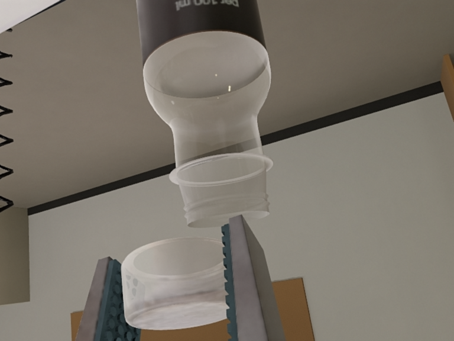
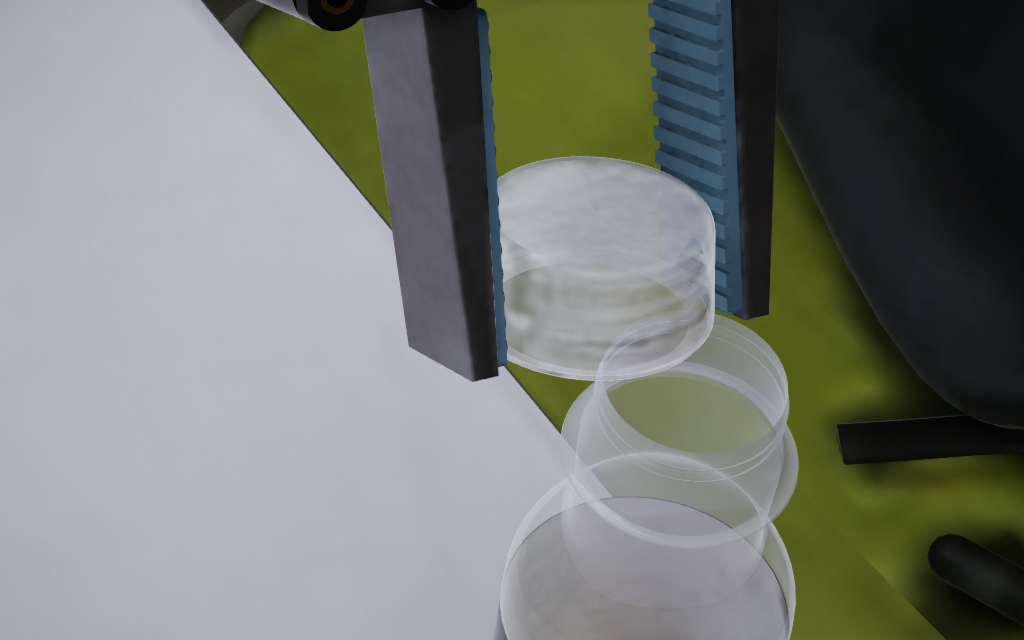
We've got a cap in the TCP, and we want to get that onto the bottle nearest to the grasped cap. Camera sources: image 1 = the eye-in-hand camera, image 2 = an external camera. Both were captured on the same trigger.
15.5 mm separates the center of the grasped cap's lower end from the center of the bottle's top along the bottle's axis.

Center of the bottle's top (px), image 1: (227, 212)
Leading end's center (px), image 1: (181, 259)
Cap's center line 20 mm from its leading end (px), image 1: (185, 316)
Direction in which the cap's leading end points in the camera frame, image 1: [-0.14, -0.83, 0.53]
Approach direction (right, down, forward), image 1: [-0.15, -0.95, 0.27]
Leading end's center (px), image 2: (587, 315)
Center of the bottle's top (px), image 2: (693, 391)
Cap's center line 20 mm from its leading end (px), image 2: (595, 212)
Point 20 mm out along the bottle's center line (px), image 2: (710, 314)
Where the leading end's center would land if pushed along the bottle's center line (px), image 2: (576, 375)
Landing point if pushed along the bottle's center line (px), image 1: (176, 217)

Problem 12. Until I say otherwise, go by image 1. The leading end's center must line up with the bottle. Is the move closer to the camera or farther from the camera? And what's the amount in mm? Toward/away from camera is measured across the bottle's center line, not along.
Farther, 4.1 mm

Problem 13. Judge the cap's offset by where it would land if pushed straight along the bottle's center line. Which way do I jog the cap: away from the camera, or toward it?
away

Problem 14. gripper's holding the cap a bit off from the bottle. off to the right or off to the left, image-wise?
to the left

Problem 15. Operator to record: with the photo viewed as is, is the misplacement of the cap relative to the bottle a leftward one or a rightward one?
Leftward

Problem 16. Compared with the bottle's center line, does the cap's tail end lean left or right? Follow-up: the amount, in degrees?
Left, 1°

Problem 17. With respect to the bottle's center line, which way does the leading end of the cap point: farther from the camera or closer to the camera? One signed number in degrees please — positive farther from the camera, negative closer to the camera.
17

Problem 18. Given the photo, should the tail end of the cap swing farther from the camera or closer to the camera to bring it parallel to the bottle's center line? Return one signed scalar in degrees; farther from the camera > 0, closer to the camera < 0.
17
